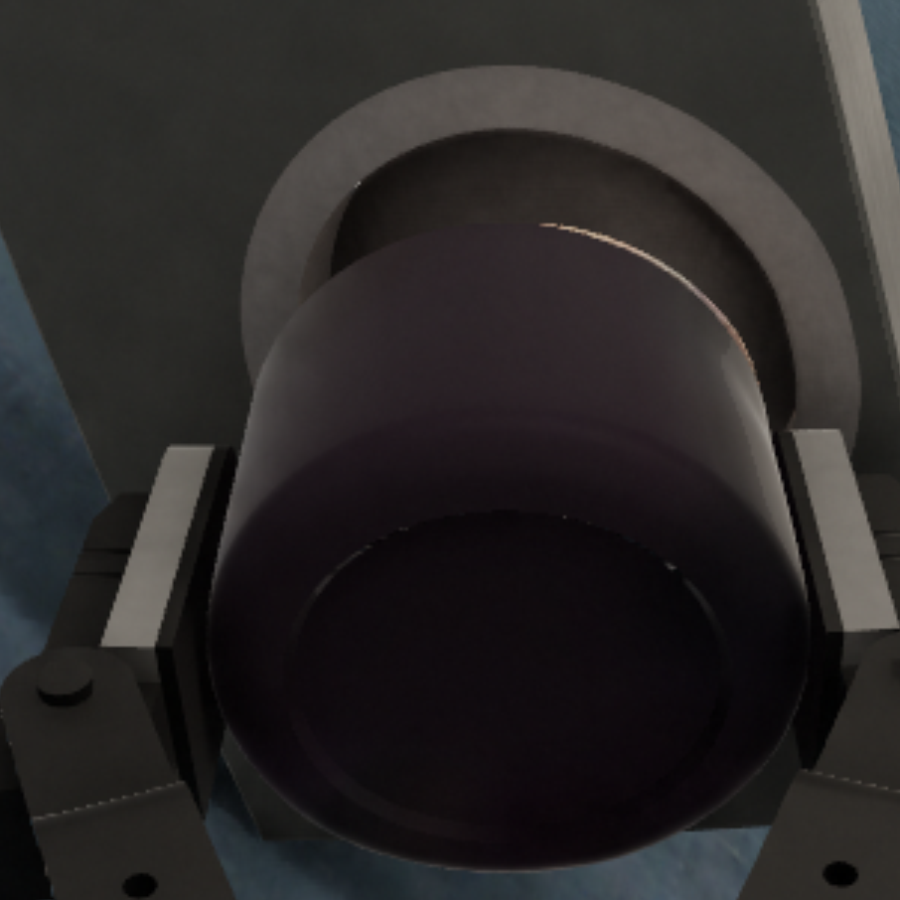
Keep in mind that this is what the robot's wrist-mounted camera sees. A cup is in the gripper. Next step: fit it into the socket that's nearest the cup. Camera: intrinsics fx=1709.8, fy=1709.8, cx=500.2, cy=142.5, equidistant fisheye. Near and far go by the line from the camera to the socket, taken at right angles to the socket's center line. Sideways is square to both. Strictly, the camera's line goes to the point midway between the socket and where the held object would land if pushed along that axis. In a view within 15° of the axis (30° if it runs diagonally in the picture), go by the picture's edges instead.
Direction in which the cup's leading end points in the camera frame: [0.01, -0.38, 0.93]
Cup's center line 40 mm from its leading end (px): (510, 673)
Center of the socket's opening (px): (539, 370)
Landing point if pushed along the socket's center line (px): (535, 400)
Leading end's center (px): (512, 446)
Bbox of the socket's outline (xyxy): [297, 129, 796, 580]
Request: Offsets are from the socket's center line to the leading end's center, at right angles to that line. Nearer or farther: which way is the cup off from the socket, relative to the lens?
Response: Farther
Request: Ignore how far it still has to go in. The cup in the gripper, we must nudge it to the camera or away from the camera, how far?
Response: To the camera, 4.1 mm.
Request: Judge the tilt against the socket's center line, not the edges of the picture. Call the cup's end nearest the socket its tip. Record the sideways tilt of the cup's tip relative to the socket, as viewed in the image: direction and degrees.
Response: Left, 14°
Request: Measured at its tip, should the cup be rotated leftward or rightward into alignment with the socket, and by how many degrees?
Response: Rightward, 14°
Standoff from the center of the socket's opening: 10.7 mm
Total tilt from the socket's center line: 15°
